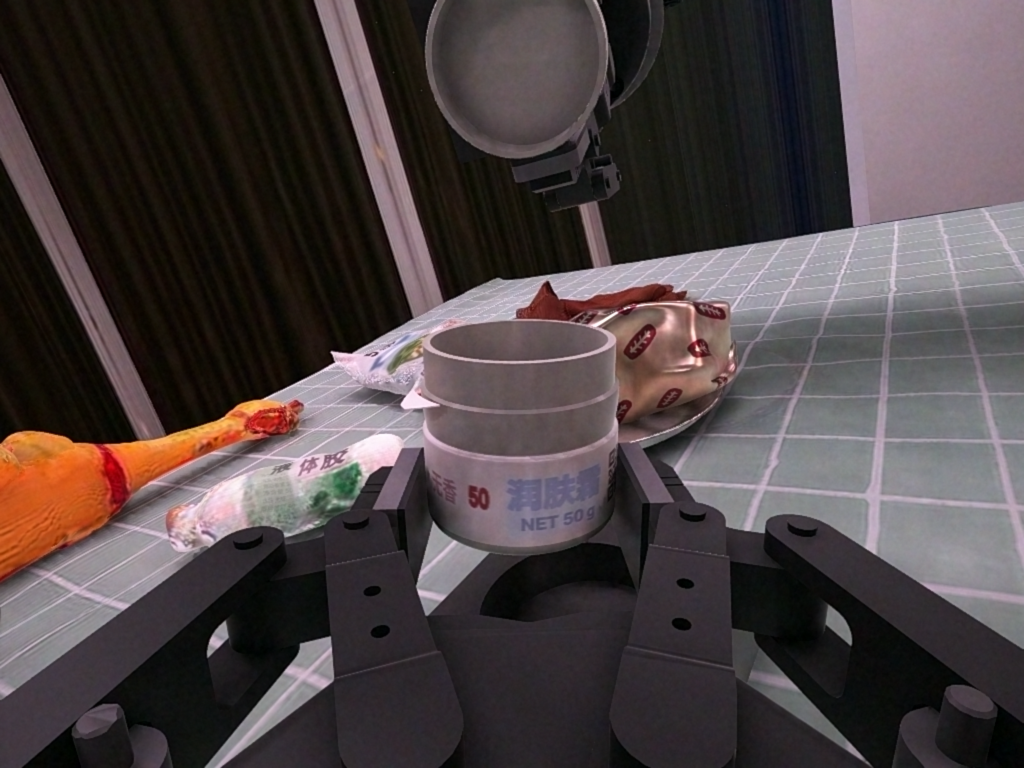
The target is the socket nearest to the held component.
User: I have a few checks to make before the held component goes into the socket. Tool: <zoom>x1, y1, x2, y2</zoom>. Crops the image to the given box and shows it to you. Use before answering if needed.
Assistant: <zoom>390, 198, 960, 768</zoom>
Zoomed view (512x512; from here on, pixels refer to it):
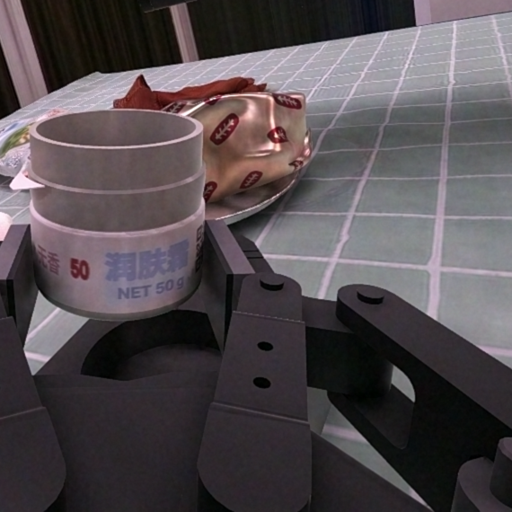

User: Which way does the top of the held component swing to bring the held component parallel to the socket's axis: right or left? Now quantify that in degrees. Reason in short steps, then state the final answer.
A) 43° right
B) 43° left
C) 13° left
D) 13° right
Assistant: Leading end at (118, 279)
30 mm back along its center line: (116, 182)
If it were straight, that would be at (92, 185)
The difference has a component of 23.9 px right
At about 3.63 px/mm, that's 23.9 / 3.63 = 6.6 mm
Its top leans asin(6.6 / 30) = 13° that way, so its leading end points left
=> C

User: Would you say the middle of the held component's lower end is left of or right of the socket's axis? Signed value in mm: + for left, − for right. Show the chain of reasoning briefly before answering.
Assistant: Leading end at (118, 279), socket at (160, 359)
Gap along the axis ≈ 29.6 mm
Pushed straight in, it lands at (140, 361)
Its miss has a component of 19.8 px left
Scale that way ≈ 3.24 px/mm
Offset = 19.8 / 3.24 = 6.1 mm
=> +6.1

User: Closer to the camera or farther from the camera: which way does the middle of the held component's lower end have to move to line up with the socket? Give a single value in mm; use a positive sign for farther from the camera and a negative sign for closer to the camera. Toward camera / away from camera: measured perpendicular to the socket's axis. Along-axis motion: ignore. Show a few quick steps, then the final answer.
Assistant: Leading end at (118, 279), socket at (160, 359)
Gap along the axis ≈ 29.6 mm
Pushed straight in, it lands at (140, 361)
Its miss has a component of 3.1 px farther from the camera
Scale that way ≈ 2.13 px/mm
Offset = 3.1 / 2.13 = 1.5 mm
=> -1.5
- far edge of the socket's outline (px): (146, 313)
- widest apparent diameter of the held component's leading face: 160 px
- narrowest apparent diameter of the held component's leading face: 81 px
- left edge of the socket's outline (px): (80, 380)
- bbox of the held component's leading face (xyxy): [38, 244, 198, 325]
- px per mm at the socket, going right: 3.3
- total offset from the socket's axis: 6.3 mm
